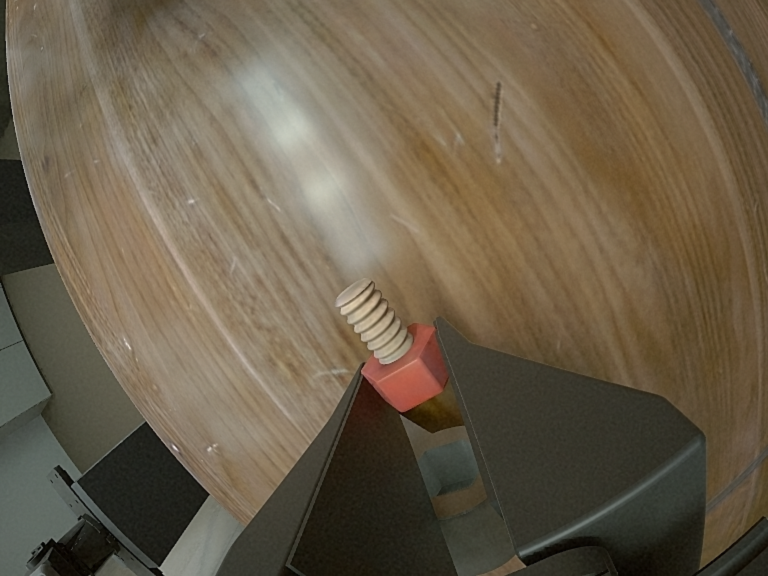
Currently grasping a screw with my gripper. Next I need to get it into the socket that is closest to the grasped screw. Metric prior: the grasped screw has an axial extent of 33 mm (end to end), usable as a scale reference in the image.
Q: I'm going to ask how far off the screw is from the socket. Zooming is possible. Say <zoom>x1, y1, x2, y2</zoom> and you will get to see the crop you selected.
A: <zoom>270, 210, 590, 530</zoom>
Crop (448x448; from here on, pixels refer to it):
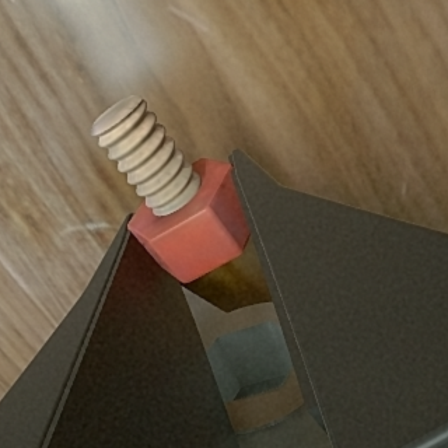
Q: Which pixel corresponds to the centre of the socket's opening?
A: (246, 359)
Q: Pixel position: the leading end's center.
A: (210, 239)
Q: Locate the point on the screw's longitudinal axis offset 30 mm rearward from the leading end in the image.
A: (123, 125)
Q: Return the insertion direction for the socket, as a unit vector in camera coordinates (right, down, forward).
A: [0.38, 0.91, 0.16]
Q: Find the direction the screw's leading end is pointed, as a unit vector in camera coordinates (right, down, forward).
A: [0.57, 0.79, 0.24]
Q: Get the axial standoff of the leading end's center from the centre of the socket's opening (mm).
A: 31.6 mm
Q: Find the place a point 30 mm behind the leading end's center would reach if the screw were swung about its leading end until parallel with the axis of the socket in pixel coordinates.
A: (155, 105)
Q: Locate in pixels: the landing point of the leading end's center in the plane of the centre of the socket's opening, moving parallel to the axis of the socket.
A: (256, 348)
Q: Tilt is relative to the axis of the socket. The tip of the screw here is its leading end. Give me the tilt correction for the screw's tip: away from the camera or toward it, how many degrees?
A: Toward the camera, 4°
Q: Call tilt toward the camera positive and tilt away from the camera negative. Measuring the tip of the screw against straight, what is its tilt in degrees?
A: -4°
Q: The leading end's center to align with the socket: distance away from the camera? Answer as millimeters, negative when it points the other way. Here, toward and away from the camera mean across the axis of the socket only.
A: -2.7
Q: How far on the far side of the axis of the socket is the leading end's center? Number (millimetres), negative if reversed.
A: 2.7
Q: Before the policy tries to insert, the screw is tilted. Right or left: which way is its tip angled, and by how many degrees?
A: Right, 13 degrees
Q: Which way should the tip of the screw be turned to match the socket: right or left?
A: Left
